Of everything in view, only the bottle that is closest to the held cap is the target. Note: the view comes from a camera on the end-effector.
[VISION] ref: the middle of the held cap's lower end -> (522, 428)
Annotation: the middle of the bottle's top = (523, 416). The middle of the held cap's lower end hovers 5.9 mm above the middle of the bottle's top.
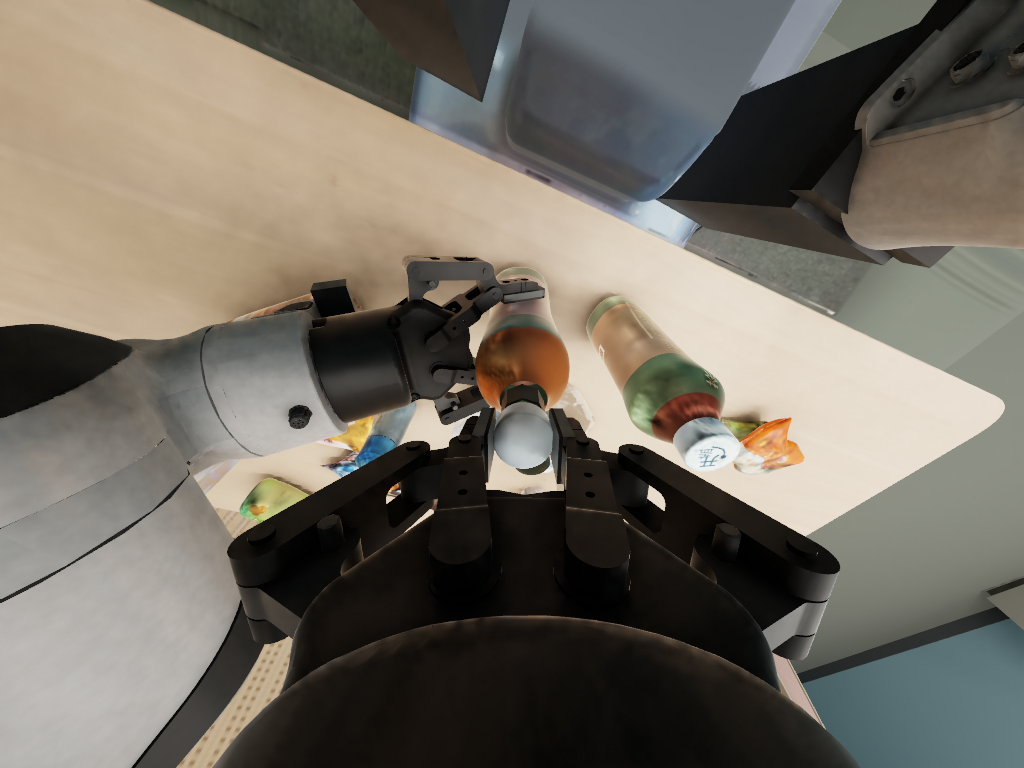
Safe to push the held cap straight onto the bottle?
Not yet. Swing the held cap's back end 19° away from the camera, pivoting on its leading end. Shift the held cap 3.3 mm towards the camera. Then guide it straight on.
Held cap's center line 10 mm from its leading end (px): (523, 435)
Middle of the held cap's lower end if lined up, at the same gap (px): (523, 423)
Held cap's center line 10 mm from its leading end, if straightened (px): (523, 441)
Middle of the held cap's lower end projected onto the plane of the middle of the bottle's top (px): (522, 420)
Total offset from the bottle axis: 3.4 mm
